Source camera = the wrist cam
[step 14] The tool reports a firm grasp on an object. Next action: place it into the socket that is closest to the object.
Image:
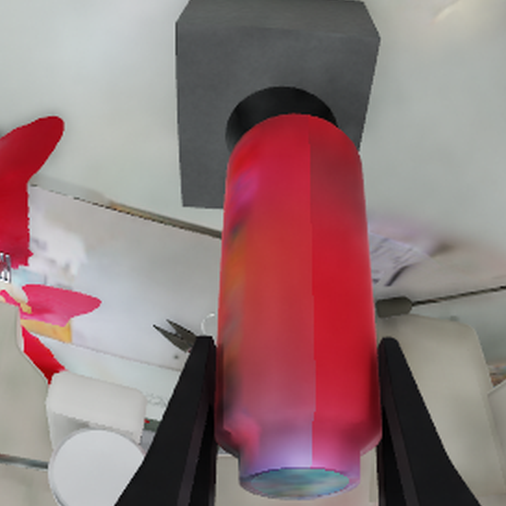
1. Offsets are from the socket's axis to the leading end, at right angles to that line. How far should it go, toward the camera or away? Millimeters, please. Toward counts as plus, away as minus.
-10.9 mm
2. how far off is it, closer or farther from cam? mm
closer, 10.9 mm
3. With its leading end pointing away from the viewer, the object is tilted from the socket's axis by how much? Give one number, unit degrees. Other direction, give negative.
0
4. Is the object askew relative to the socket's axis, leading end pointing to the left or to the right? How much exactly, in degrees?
right, 1°
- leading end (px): (294, 168)
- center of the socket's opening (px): (281, 137)
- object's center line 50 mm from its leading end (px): (295, 273)
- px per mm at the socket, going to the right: 2.3
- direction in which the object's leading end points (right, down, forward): [-0.05, -0.62, 0.78]
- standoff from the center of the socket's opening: 38.1 mm
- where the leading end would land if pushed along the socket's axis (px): (293, 115)
